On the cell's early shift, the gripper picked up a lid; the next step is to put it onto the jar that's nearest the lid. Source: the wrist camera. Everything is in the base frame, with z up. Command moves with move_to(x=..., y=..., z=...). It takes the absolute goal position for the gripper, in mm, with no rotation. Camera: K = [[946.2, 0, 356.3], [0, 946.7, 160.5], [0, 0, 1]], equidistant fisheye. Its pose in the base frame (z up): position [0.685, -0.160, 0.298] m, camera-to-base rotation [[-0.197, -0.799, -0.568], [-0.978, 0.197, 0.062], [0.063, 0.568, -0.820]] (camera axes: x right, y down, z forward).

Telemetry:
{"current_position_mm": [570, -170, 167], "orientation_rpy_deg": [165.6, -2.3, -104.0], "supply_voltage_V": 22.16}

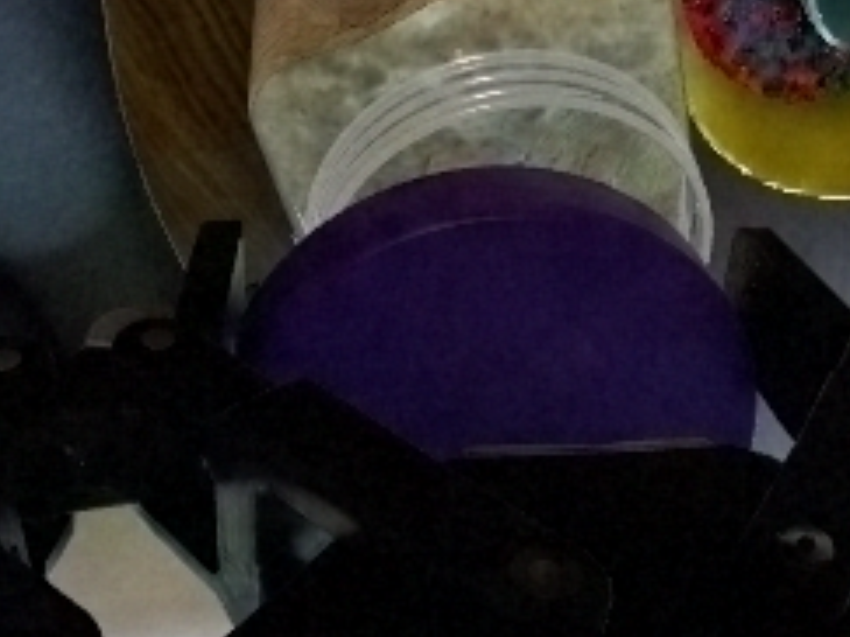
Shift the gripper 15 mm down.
move_to(x=570, y=-170, z=152)

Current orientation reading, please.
[165.6, -2.3, -104.0]

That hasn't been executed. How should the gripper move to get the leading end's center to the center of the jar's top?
move_to(x=566, y=-183, z=130)
